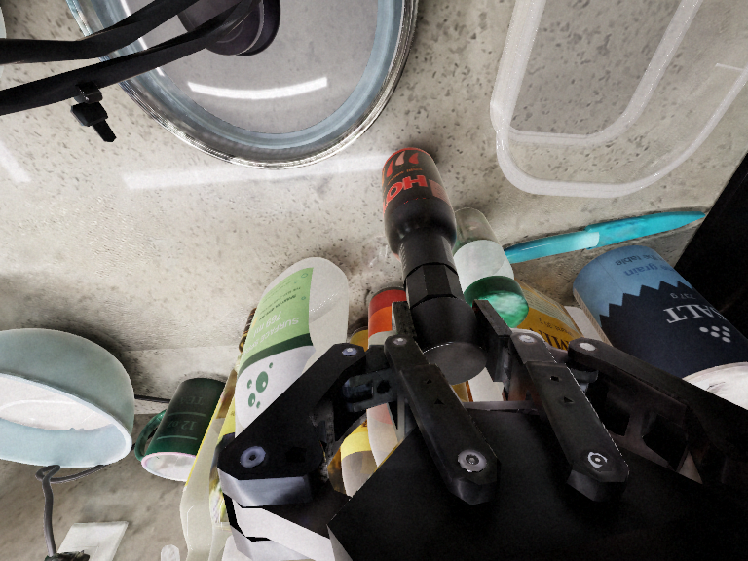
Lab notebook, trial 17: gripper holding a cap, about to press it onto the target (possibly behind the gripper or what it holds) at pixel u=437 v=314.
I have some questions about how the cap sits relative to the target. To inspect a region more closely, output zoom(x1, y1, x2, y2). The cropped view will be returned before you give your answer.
zoom(380, 280, 490, 390)
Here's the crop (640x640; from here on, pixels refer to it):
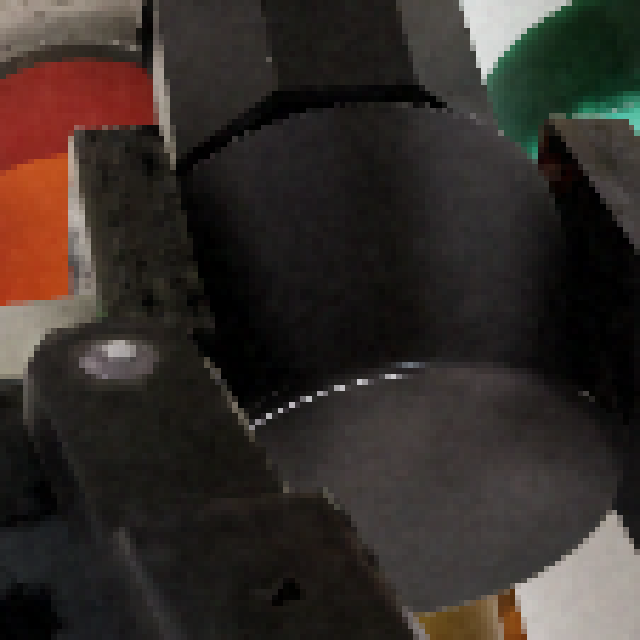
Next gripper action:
Move the cap 1.8 mm closer to the camera. Then push it straight on.
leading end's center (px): x=345, y=246
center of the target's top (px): x=334, y=201
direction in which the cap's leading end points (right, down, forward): [-0.02, -0.66, 0.76]
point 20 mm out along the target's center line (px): x=372, y=392
